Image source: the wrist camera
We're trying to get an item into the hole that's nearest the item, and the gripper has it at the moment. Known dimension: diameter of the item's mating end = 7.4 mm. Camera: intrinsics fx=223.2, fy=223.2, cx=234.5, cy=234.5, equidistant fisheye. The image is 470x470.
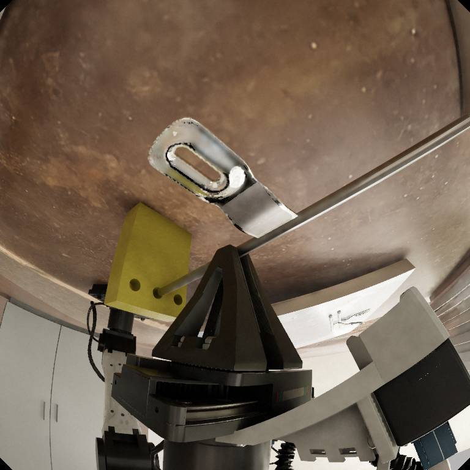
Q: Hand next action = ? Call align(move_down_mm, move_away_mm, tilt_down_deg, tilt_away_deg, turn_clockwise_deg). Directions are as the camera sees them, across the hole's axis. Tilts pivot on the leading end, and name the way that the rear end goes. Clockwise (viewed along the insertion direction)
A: align(-0.2, 0.2, 6, 3, 0)

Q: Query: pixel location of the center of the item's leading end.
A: (160, 292)

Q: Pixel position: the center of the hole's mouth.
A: (157, 293)

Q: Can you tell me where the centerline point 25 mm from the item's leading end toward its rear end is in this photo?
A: (174, 285)

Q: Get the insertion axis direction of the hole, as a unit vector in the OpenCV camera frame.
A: [-0.80, 0.33, 0.51]

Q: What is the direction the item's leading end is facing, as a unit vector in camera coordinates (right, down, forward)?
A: [-0.73, 0.43, 0.53]

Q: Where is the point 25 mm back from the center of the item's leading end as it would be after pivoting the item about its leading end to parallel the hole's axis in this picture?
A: (177, 287)

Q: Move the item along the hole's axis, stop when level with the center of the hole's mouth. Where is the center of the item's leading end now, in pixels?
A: (157, 293)
